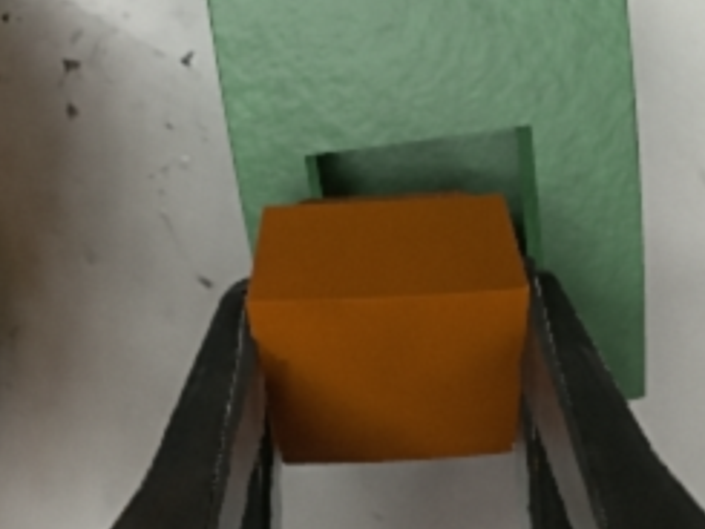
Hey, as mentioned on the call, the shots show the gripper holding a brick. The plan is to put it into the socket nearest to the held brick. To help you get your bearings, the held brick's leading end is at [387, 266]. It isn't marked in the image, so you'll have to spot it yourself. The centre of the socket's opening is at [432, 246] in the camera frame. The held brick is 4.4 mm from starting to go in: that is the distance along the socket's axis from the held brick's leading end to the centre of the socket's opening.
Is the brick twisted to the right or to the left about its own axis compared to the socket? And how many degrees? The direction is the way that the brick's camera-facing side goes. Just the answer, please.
right, 5 degrees
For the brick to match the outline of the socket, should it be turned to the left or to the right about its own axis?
left
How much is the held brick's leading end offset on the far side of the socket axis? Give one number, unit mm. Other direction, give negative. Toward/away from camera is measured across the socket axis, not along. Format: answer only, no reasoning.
0.5
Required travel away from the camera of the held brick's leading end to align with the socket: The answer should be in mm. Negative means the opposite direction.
-0.5
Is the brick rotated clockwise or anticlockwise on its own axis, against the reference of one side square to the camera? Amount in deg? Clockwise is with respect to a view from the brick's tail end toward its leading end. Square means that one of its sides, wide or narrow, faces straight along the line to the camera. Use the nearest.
anticlockwise, 1 degree
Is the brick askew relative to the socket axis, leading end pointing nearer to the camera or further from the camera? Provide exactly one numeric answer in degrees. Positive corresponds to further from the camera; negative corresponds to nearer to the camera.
-16
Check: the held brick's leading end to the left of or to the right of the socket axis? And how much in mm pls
left, 7.1 mm
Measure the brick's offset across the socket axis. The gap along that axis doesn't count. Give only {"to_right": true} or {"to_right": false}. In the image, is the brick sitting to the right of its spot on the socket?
{"to_right": false}
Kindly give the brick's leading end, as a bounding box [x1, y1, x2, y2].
[286, 187, 478, 333]
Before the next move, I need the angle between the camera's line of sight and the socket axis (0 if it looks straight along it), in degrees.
22 degrees
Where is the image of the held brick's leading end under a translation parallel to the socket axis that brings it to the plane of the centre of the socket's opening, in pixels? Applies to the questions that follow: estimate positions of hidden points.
[386, 255]
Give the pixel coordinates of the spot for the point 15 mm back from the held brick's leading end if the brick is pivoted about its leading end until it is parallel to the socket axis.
[389, 312]
